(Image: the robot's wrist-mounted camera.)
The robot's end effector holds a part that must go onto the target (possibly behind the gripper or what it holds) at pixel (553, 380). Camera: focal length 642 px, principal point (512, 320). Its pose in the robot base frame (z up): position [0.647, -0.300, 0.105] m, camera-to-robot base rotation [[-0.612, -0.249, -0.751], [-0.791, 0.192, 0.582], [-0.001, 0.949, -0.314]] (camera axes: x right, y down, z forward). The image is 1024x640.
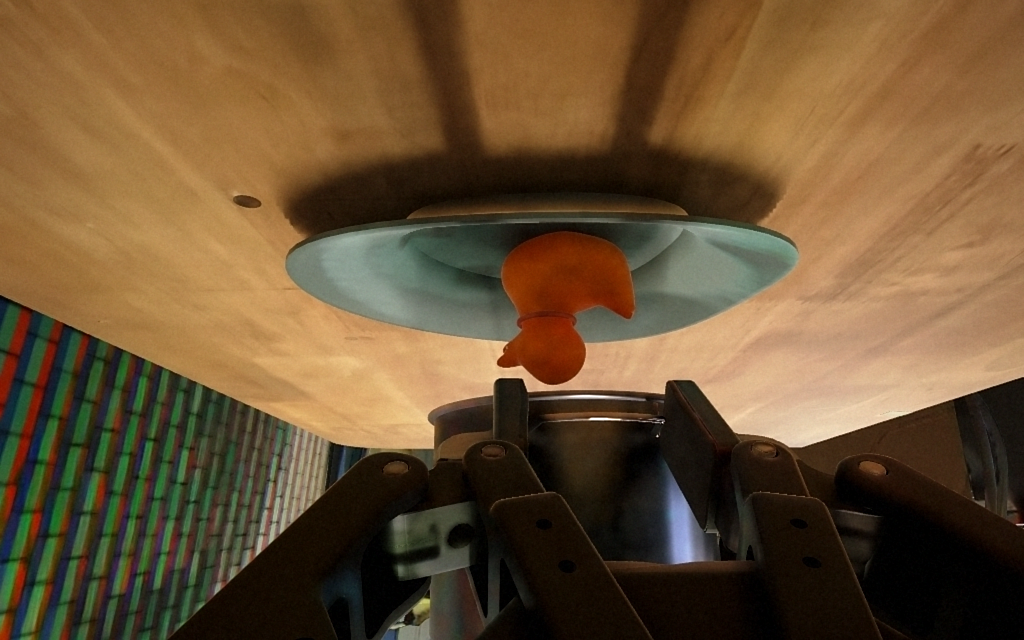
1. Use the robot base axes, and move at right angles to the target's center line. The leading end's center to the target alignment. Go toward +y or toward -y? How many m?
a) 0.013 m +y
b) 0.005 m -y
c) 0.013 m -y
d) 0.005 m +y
d

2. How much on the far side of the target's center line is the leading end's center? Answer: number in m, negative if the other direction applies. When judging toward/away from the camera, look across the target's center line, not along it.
-0.002

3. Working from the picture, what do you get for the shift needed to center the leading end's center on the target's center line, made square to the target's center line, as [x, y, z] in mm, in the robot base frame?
[0.9, 5.1, 0.0]

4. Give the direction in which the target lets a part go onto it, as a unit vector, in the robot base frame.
[0.00, 0.00, -1.00]

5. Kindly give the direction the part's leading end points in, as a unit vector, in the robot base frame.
[0.01, 0.00, -1.00]

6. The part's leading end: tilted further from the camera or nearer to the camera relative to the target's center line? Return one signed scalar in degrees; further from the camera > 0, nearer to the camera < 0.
-1

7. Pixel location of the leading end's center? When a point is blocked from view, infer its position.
(568, 416)

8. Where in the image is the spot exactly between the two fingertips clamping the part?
(591, 410)

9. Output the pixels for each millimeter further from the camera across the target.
0.6

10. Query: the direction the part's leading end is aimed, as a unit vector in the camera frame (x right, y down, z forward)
[-0.01, -0.95, 0.30]

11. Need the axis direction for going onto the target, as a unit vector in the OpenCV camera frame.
[0.00, -0.95, 0.31]

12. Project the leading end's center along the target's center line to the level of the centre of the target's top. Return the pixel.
(567, 379)

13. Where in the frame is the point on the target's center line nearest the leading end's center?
(554, 417)
